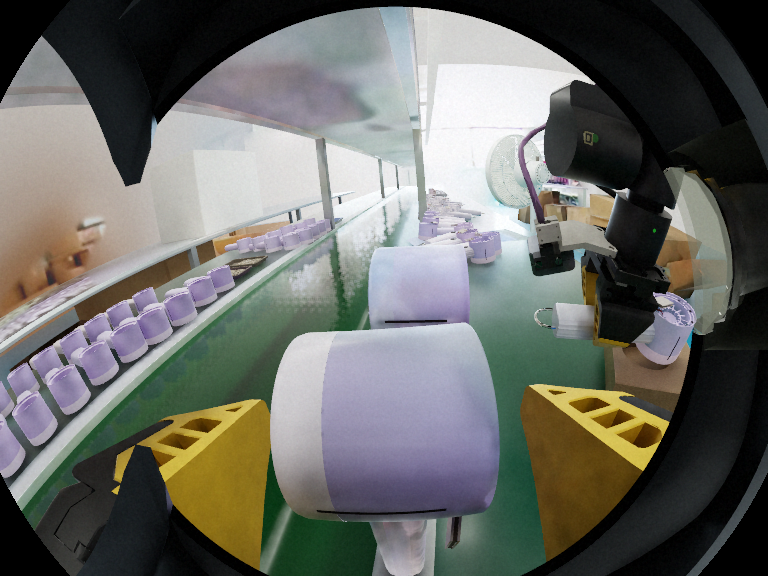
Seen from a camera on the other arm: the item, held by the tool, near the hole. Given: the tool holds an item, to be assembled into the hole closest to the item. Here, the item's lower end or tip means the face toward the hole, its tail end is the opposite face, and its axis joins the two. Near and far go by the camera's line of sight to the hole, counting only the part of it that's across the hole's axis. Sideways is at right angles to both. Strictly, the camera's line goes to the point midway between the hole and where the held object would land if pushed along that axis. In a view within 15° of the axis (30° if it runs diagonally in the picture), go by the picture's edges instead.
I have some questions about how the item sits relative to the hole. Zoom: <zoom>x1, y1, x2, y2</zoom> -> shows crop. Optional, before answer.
<zoom>570, 260, 710, 400</zoom>
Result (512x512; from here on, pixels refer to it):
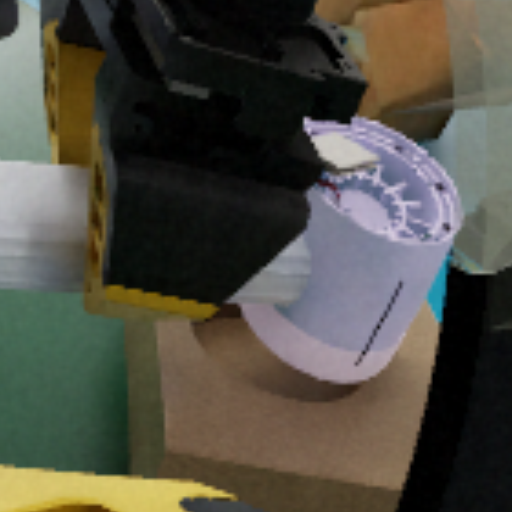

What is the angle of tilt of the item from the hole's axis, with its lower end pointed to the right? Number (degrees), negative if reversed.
-7

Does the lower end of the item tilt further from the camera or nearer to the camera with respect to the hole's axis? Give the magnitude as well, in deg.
9 deg further
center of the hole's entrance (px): (280,338)
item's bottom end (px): (315,312)
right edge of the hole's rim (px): (368,374)
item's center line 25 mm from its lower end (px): (344,251)
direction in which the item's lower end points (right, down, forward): [0.15, 0.84, 0.53]
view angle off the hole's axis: 62 deg
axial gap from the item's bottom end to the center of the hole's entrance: 11.2 mm
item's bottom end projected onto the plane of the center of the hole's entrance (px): (304,342)
